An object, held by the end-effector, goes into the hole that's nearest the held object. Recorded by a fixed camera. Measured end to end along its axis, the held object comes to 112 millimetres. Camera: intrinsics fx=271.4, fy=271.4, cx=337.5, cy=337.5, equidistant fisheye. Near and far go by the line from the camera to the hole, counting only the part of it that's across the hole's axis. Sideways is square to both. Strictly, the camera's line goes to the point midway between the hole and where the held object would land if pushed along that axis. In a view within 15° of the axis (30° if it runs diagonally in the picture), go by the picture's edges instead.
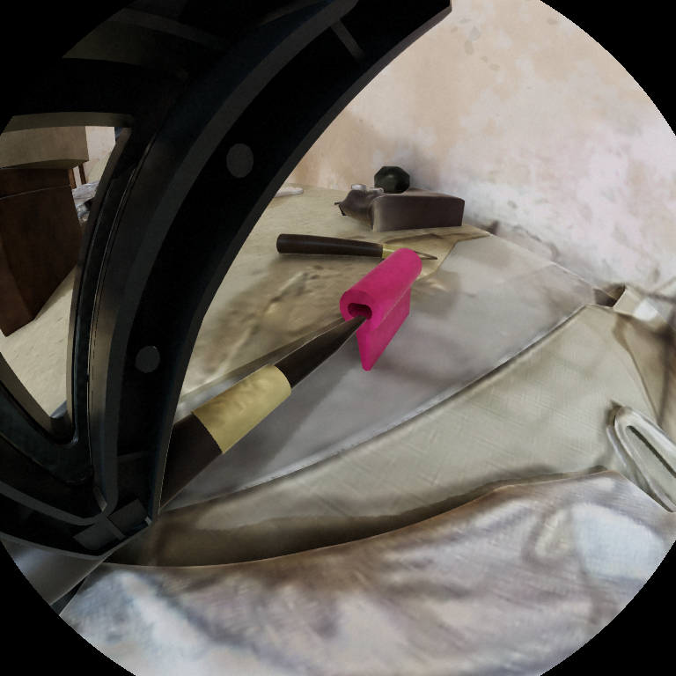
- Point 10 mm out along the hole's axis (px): x=343, y=327
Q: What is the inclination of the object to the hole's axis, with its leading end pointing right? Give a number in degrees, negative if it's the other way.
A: 7
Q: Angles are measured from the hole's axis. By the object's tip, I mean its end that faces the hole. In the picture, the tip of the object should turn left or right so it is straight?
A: left
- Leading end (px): x=362, y=317
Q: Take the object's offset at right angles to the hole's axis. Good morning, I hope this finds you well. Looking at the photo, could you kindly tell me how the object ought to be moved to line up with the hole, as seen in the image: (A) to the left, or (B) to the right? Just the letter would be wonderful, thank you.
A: A
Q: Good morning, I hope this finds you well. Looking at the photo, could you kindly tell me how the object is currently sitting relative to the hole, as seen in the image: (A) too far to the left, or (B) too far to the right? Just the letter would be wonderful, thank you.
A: B
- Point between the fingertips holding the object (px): x=95, y=502
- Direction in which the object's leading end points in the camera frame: [0.60, -0.45, 0.66]
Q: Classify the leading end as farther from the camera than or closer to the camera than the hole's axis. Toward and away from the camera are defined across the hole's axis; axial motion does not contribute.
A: Closer
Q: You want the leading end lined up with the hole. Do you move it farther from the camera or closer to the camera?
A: Farther
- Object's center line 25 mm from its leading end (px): x=300, y=363
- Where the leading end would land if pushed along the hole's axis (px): x=371, y=307
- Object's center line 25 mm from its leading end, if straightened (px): x=310, y=373
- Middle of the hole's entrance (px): x=359, y=311
